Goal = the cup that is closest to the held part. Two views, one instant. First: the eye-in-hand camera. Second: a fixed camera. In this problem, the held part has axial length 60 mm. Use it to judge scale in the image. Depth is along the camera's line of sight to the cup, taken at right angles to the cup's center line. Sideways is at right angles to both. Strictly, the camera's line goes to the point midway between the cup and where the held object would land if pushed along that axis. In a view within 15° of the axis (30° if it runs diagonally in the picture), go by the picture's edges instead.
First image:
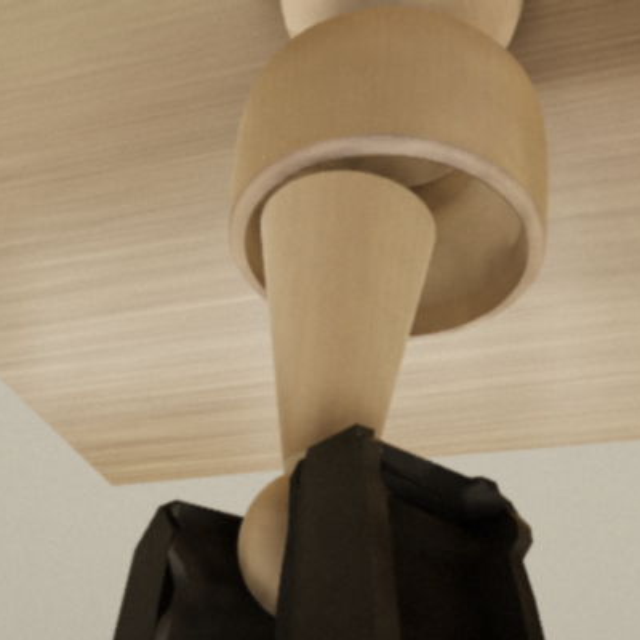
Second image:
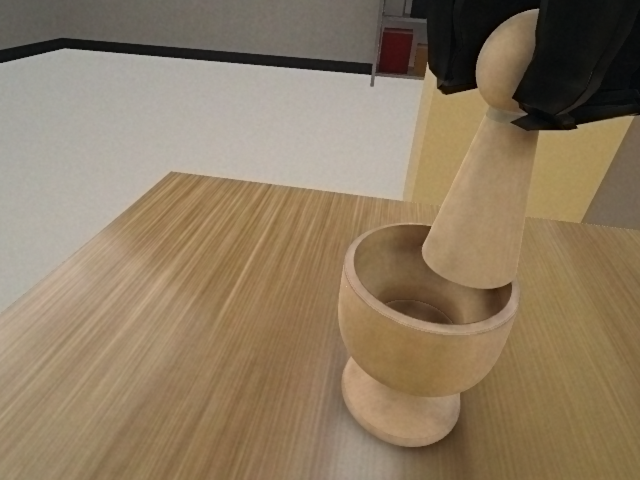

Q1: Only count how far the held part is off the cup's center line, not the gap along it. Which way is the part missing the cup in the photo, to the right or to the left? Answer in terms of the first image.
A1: It's missing it to the left.

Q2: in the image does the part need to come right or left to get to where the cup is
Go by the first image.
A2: right

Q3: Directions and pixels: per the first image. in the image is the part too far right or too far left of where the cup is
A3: too far left

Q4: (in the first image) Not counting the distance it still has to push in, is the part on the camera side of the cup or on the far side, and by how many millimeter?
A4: On the camera side, 8.3 mm.
